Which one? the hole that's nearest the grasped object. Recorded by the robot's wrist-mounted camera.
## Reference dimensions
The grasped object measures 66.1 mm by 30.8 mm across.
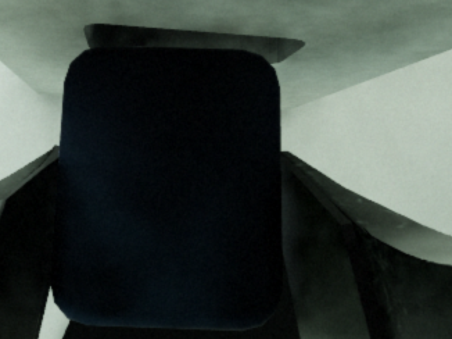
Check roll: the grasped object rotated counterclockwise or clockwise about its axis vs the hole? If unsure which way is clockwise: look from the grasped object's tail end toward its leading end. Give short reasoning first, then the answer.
Across its leading end, its midline runs from (92, 51) to (253, 56)
Matched to the hole, that would run from (91, 49) to (251, 57)
So it's rolled about 6° counterclockwise
So: counterclockwise
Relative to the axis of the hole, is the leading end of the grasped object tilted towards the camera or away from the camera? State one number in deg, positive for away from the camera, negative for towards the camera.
-3
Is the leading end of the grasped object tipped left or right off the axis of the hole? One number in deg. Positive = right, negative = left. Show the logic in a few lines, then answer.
Leading end at (172, 53)
50 mm back along its center line: (168, 211)
If it were straight, that would be at (164, 211)
The difference has a component of 3.1 px right
At about 3.24 px/mm, that's 3.1 / 3.24 = 1.0 mm
Its tail end leans asin(1.0 / 50) = 1° that way, so its leading end points left
So: -1
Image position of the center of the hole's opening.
(191, 46)
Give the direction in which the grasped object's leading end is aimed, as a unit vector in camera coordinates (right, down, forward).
[0.03, -0.99, 0.17]
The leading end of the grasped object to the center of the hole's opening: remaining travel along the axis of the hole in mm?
1.6 mm
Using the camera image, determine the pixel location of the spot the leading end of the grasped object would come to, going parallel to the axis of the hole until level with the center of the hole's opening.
(173, 49)
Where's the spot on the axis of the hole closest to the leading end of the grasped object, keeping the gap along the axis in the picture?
(191, 51)
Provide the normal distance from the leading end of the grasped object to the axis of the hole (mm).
7.1 mm
